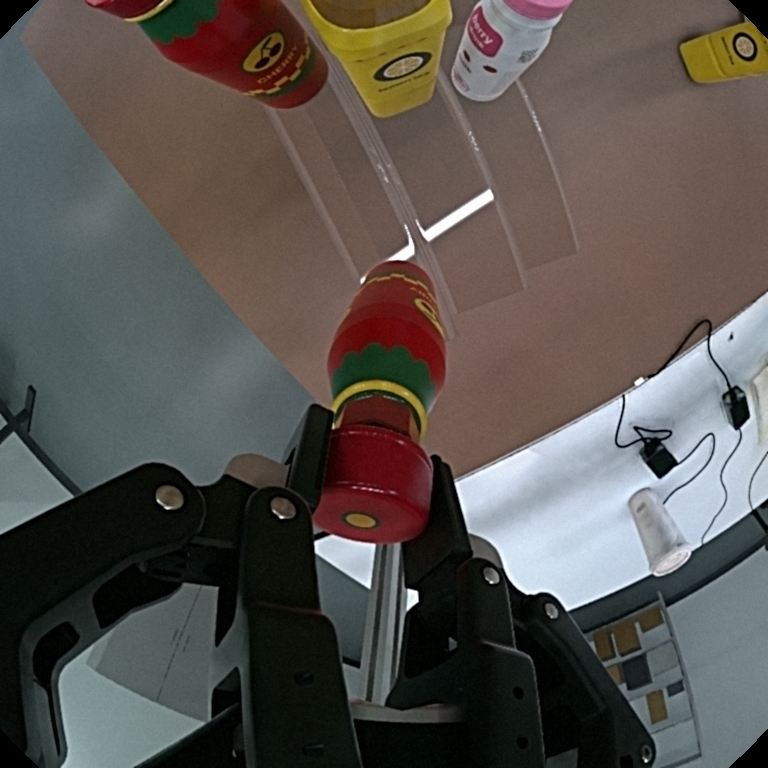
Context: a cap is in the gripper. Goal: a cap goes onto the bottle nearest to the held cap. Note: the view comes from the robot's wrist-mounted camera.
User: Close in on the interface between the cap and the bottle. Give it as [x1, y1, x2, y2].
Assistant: [230, 330, 490, 590]
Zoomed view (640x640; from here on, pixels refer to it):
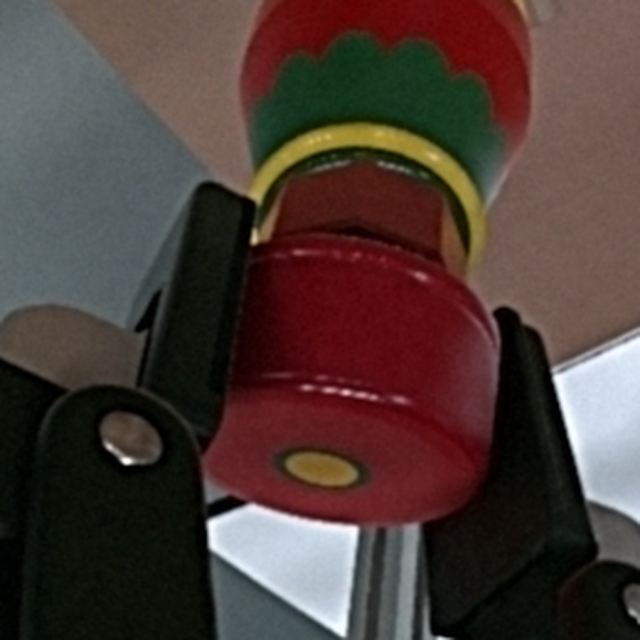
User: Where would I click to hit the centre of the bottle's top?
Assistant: (352, 307)
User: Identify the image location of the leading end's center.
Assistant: (348, 328)
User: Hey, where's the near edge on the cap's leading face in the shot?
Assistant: (362, 232)
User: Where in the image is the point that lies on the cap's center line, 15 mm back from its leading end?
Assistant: (327, 438)
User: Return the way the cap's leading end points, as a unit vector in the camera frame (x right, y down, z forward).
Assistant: [0.13, -0.67, 0.73]
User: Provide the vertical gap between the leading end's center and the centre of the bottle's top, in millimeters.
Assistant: 11 mm
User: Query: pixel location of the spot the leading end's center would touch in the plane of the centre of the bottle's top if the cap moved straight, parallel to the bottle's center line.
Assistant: (357, 268)
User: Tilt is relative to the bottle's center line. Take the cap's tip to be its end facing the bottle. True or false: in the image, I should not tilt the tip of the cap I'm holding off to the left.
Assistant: False
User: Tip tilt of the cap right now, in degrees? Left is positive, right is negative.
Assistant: -2°
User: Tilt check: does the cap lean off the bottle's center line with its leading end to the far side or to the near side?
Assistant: near side
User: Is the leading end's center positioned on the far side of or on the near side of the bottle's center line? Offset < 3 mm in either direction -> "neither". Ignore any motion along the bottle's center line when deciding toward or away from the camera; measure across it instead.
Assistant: near side
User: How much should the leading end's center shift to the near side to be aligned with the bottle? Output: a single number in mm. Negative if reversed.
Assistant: -7
